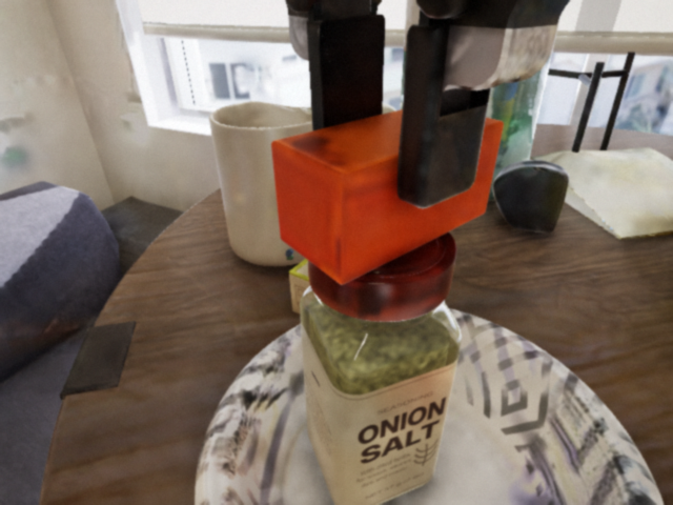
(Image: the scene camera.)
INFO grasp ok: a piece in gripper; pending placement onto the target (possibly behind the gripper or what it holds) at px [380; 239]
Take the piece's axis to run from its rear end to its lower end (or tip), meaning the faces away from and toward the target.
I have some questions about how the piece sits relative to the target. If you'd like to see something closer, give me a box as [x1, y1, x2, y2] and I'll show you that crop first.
[240, 50, 560, 370]
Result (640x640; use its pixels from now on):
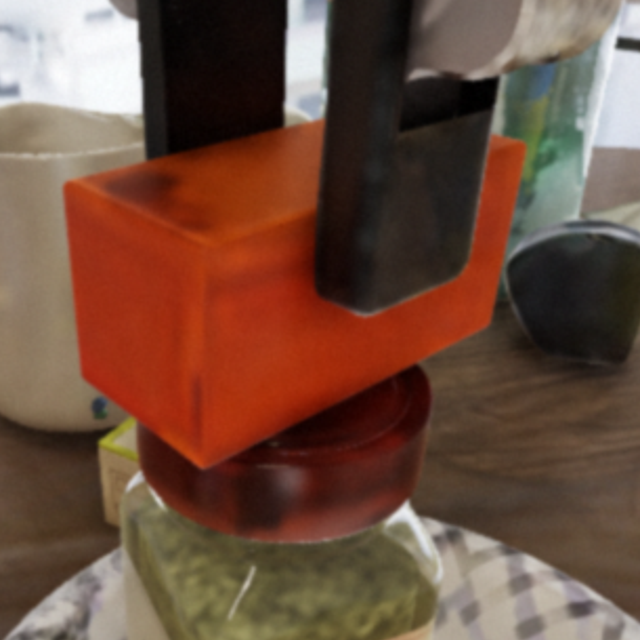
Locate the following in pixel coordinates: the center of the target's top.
(281, 378)
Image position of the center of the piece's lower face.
(295, 352)
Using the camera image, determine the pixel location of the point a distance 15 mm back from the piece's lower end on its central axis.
(301, 259)
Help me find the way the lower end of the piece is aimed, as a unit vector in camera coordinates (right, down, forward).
[0.01, 0.84, 0.55]
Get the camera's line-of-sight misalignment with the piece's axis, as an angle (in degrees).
60
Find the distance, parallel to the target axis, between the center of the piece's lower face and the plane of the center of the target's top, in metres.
0.001 m
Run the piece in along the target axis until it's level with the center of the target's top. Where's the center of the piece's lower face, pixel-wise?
(294, 359)
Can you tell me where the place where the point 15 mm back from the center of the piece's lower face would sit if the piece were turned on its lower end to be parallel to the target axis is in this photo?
(301, 259)
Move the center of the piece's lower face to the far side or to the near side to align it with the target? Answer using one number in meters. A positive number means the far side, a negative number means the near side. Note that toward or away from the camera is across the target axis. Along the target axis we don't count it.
-0.006
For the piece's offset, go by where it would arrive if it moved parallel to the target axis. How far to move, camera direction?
6 mm toward the camera.
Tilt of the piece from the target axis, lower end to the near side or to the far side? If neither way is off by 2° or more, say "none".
none
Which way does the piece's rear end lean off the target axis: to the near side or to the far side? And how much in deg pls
1° to the near side
